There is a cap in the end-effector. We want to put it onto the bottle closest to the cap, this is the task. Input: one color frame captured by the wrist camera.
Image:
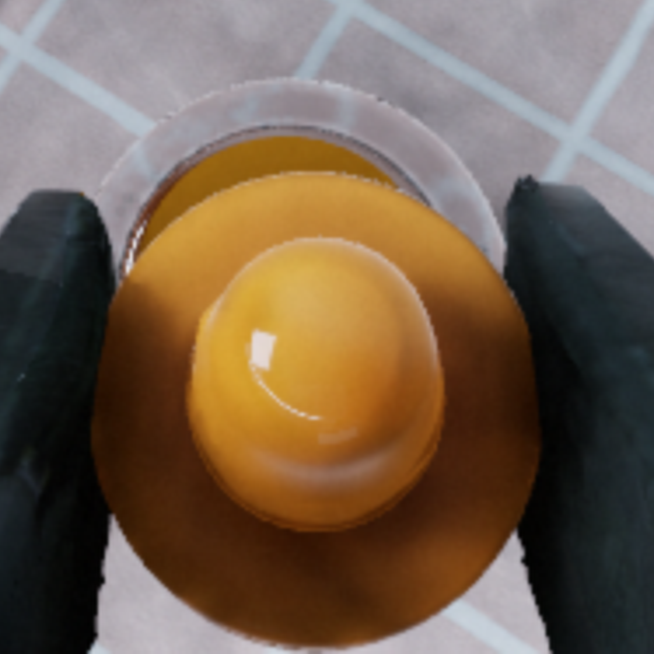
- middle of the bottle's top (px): x=285, y=290
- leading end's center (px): x=311, y=421
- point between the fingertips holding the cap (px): x=307, y=289
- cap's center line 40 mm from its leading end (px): x=317, y=357
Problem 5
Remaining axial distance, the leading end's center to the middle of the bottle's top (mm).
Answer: Can't tell exactly when looking along the axis: probably 0 to 11 mm. A look from the side would settle it.
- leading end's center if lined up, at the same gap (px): x=284, y=288
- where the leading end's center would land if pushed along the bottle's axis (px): x=310, y=416
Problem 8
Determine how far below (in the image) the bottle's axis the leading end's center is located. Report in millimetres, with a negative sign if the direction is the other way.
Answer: 10
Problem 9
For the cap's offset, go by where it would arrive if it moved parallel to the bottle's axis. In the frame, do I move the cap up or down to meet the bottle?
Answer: up
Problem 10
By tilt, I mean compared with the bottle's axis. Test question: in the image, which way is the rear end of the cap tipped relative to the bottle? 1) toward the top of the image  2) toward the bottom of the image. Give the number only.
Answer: 1
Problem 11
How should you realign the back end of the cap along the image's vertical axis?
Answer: Tilt it down
